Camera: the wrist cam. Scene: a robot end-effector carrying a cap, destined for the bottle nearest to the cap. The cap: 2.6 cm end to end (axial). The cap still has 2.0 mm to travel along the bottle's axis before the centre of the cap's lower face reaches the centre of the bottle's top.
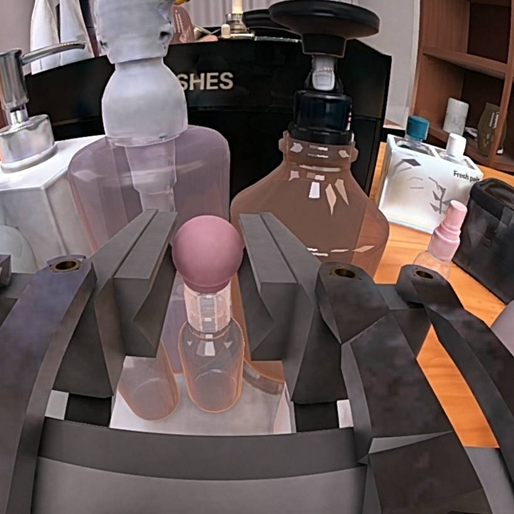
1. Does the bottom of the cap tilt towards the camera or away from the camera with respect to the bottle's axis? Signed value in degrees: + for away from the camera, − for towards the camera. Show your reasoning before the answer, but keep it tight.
Bottom at (206, 274)
20 mm back along its center line: (207, 236)
If it were straight, that would be at (203, 230)
The difference has a component of 5.5 px towards the camera
At about 1.61 px/mm, that's 5.5 / 1.61 = 3.4 mm
Its top leans asin(3.4 / 20) = 10° that way, so its bottom points away from the camera
Answer: 10
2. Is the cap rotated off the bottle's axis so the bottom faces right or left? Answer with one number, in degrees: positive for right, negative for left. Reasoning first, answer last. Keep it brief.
Bottom at (206, 274)
20 mm back along its center line: (207, 236)
If it were straight, that would be at (203, 230)
The difference has a component of 3.7 px right
At about 2.91 px/mm, that's 3.7 / 2.91 = 1.3 mm
Its top leans asin(1.3 / 20) = 4° that way, so its bottom points left
Answer: -4
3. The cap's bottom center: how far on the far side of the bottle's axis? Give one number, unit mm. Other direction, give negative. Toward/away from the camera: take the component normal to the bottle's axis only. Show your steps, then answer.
Bottom at (206, 274), bottle at (206, 281)
Gap along the axis ≈ 2.0 mm
Pushed straight on, it lands at (207, 277)
Its miss has a component of 3.9 px away from the camera
Scale that way ≈ 1.73 px/mm
Offset = 3.9 / 1.73 = 2.3 mm
Answer: 2.3
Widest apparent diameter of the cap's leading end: 50 px
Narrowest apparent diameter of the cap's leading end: 38 px
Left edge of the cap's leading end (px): (181, 274)
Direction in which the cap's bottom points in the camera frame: [-0.03, 0.66, 0.75]
